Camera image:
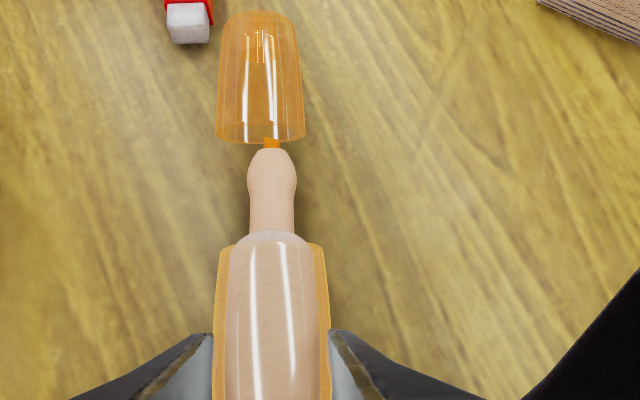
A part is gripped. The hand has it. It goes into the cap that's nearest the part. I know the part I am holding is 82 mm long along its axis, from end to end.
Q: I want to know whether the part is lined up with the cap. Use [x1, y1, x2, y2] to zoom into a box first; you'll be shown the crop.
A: [210, 80, 410, 280]
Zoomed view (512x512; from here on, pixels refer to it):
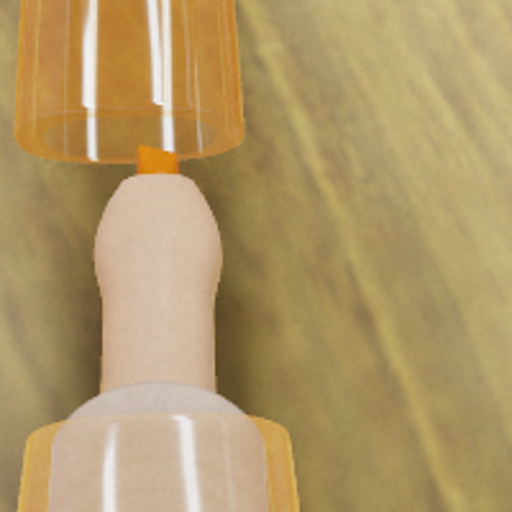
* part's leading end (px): [157, 146]
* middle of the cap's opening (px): [129, 137]
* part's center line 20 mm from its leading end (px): [158, 315]
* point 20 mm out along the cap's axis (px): [132, 313]
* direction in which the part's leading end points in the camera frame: [-0.04, -0.90, 0.44]
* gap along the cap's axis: 3 mm
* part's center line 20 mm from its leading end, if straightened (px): [161, 327]
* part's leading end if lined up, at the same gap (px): [129, 161]
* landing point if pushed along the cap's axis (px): [156, 122]

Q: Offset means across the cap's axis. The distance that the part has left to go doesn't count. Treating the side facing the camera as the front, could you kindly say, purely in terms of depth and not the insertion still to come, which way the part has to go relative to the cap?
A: Toward the back

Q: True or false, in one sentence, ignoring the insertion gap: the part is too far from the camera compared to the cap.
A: False, it is not too far from the camera.

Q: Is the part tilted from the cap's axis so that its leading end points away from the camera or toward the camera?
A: away

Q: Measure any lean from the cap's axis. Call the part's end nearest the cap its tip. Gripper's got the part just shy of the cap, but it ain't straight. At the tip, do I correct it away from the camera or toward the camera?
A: Toward
